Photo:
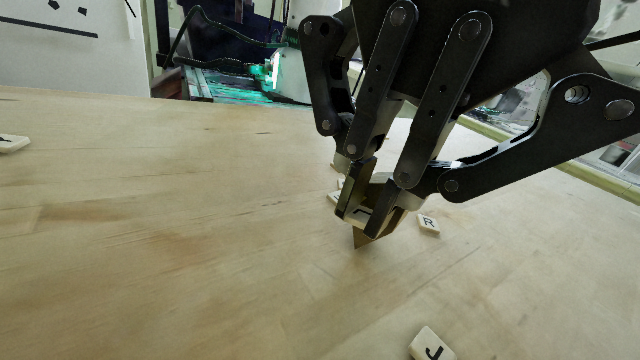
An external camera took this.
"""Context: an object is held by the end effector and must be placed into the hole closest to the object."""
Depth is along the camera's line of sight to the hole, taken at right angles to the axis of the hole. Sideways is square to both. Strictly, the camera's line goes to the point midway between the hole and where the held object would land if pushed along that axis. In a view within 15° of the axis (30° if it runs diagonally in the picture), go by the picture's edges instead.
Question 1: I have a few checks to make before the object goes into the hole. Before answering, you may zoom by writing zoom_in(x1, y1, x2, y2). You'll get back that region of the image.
zoom_in(320, 160, 420, 260)
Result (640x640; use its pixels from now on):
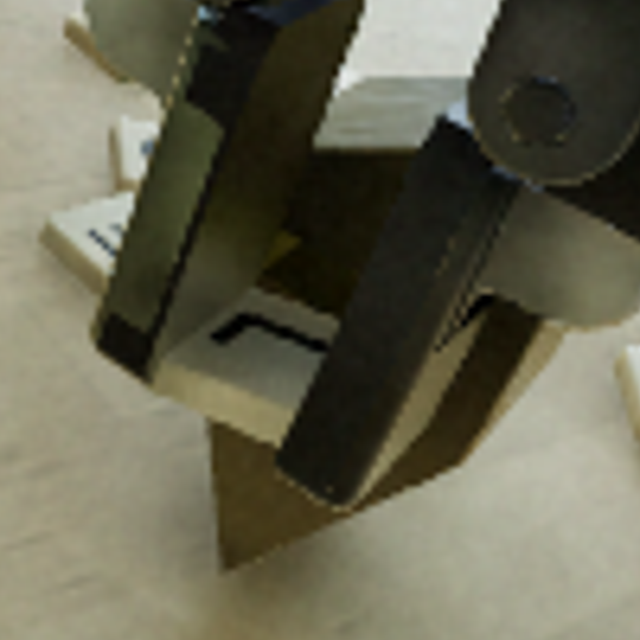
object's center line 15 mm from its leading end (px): [244, 386]
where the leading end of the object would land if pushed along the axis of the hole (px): [321, 320]
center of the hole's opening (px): [353, 304]
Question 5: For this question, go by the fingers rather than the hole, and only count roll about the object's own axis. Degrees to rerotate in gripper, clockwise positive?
+14°
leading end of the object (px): [314, 326]
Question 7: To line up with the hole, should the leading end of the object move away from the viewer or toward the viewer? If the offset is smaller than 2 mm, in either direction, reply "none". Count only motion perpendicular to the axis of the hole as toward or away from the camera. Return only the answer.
toward
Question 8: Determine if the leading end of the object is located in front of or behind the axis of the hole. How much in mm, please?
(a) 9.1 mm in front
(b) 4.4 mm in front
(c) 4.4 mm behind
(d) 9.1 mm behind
c
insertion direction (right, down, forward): [0.60, -0.28, 0.75]
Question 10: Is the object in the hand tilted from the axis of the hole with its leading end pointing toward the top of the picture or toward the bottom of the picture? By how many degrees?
0°
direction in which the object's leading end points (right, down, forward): [0.60, -0.28, 0.75]
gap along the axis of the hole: 1.5 mm
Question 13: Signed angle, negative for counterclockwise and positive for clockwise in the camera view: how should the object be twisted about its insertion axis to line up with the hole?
14°
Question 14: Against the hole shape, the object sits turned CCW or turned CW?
CCW
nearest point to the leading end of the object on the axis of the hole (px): [347, 309]
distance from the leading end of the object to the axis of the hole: 4.4 mm
